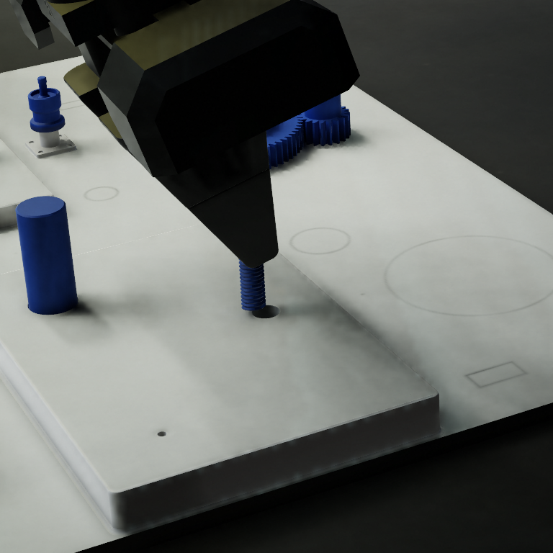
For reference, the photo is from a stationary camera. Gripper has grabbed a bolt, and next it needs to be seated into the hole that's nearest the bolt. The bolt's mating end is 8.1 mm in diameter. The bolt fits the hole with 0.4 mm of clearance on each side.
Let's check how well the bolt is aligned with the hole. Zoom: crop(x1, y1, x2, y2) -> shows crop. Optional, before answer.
crop(220, 240, 320, 340)
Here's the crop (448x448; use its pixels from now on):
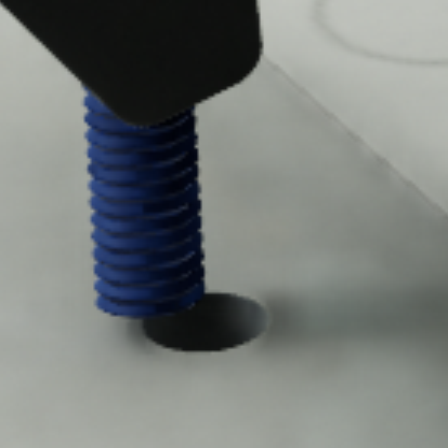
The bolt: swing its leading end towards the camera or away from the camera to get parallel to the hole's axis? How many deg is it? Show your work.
If it were straight, the bolt would be seen about 62° from end-on
It's seen about 68° from end-on
Its upper end leans 68 - 62 = 6° away from the camera, so its leading end points towards the camera
So: away, 6°
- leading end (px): [150, 298]
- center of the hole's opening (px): [206, 321]
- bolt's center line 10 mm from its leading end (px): [143, 170]
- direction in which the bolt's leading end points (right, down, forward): [0.05, 0.93, 0.35]
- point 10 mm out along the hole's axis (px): [197, 199]
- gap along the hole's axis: 2.1 mm
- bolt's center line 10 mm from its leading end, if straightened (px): [141, 176]
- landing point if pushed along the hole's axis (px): [152, 323]
